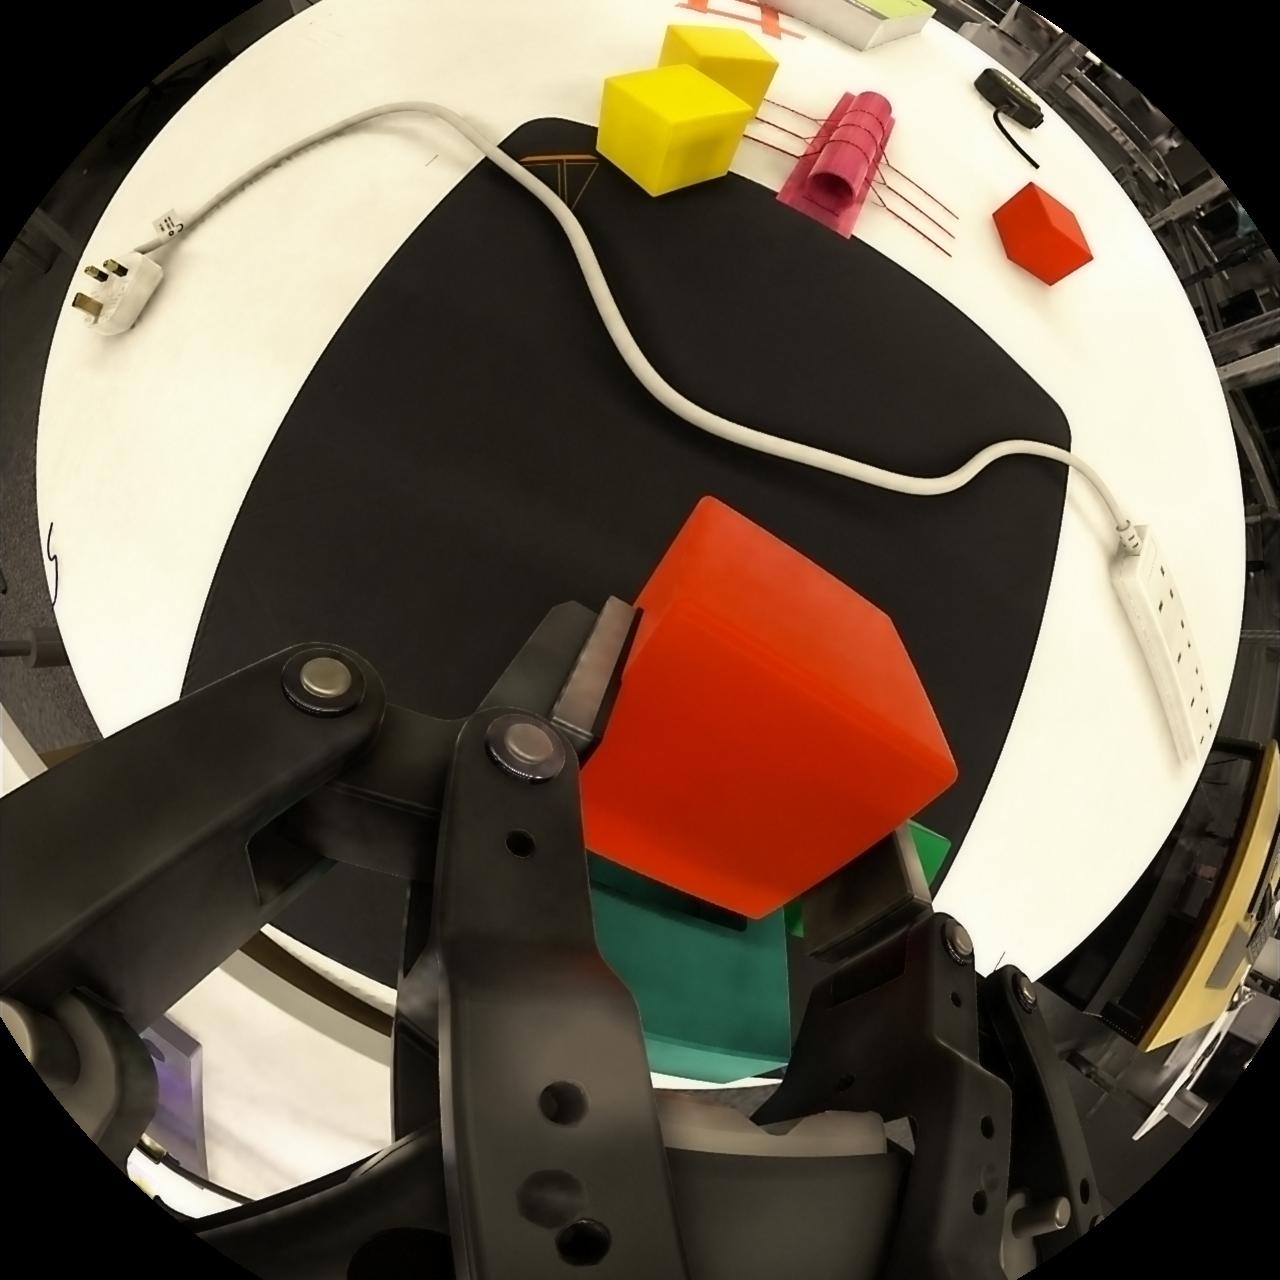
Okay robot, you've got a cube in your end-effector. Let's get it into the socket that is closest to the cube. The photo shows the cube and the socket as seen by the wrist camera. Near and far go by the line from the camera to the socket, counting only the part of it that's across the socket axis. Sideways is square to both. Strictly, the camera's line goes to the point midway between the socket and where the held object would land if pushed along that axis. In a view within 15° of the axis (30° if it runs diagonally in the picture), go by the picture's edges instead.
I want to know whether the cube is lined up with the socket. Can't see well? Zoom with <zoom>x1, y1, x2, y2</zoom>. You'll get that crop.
<zoom>230, 520, 840, 1130</zoom>
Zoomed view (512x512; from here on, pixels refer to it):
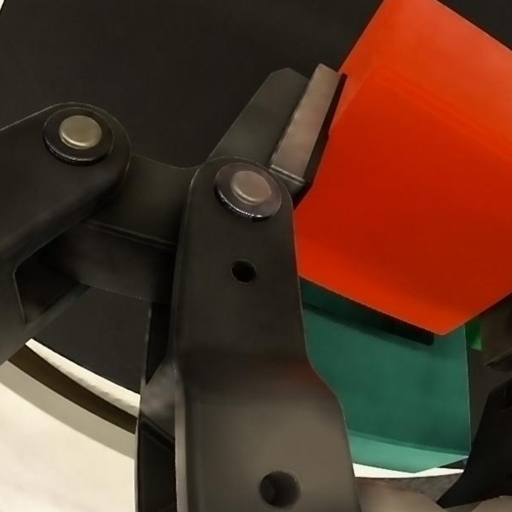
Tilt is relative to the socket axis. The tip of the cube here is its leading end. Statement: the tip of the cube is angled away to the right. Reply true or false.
false
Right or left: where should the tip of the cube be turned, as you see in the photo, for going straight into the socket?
right
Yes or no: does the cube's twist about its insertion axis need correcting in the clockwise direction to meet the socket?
No
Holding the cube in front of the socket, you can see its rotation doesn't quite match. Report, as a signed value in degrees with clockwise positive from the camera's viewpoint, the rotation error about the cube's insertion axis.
+2 degrees
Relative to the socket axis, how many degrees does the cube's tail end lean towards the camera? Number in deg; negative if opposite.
3
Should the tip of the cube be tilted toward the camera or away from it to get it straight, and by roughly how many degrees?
Toward the camera, 3°
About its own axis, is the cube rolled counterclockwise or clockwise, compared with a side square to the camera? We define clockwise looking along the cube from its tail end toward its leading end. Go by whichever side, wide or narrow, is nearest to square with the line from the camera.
counterclockwise
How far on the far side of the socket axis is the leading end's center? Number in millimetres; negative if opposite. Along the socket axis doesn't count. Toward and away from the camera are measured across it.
-6.3
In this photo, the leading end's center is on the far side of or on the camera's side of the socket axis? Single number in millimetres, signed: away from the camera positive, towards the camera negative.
-6.3
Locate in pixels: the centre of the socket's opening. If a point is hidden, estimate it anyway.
x=360, y=245
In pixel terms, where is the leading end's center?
x=368, y=221
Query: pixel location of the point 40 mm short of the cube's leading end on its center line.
x=468, y=112
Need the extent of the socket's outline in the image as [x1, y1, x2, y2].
[254, 154, 434, 347]
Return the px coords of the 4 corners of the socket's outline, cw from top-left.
x=298, y=154, x=429, y=218, x=434, y=347, x=254, y=279
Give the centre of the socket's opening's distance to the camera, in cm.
12.4 cm
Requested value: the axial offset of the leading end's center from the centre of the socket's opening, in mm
13.6 mm
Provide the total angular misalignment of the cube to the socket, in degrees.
4°
